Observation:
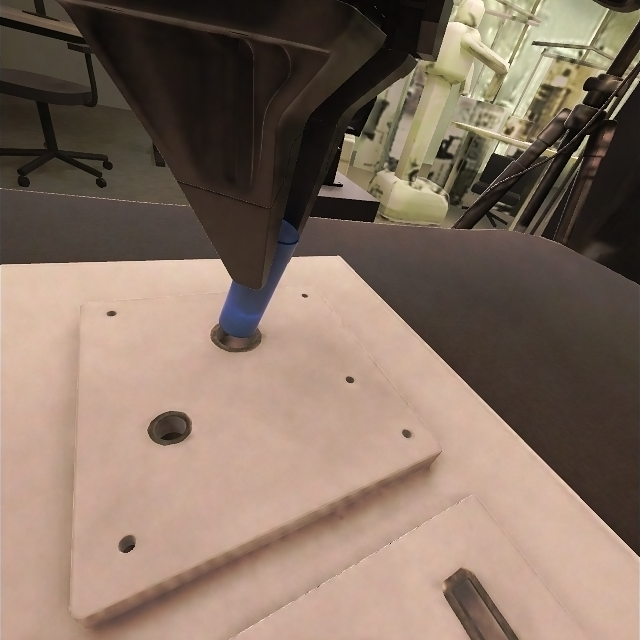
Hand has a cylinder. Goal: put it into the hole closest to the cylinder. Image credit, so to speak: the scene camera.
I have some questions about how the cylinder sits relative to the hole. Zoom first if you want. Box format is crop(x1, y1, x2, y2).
crop(180, 280, 280, 380)
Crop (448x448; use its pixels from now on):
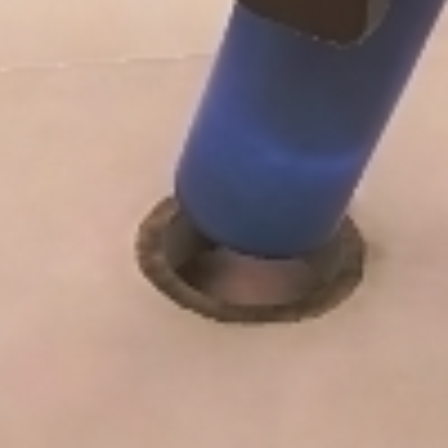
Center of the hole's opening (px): (254, 245)
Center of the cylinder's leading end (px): (258, 197)
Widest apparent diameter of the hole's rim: 181 px
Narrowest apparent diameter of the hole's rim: 116 px
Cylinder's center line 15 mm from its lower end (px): (304, 87)
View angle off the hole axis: 48.9 degrees
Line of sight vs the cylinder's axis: 44.2 degrees
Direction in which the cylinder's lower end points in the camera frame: [-0.43, 0.65, 0.62]
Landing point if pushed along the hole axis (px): (253, 244)
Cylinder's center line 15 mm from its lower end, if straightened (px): (271, 66)

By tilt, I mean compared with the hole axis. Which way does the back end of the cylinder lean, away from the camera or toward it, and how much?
Toward the camera, 7.7 degrees.

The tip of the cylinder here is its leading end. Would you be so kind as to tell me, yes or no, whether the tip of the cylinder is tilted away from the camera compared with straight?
Yes

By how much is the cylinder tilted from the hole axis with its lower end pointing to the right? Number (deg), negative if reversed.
-11.3
